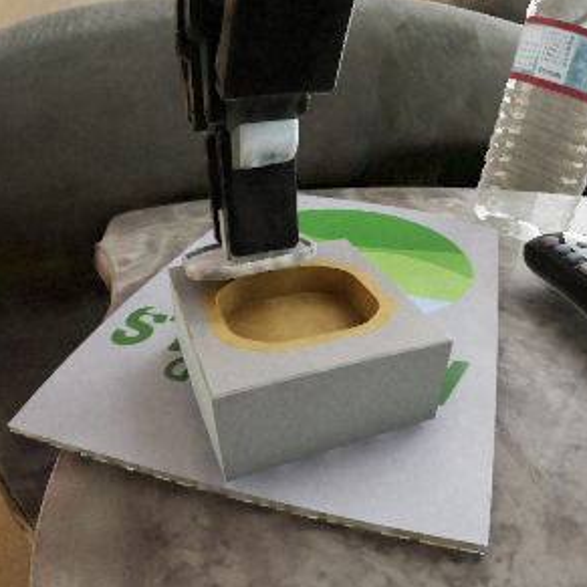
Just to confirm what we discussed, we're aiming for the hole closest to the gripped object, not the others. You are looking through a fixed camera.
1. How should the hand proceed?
Swing the gripped object's upper end 5 deg to the right and 10 deg nearer to the camera, pivoting on its bottom. Move the gripped object 14.3 mm to the right and 14.6 mm nearer to the camera. Then push it straight in.
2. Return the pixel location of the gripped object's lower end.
[248, 259]
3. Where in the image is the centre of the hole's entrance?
[296, 298]
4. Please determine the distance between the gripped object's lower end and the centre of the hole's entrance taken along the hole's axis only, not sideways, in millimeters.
6.4
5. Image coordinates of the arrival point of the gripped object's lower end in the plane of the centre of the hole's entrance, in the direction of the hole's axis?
[248, 277]
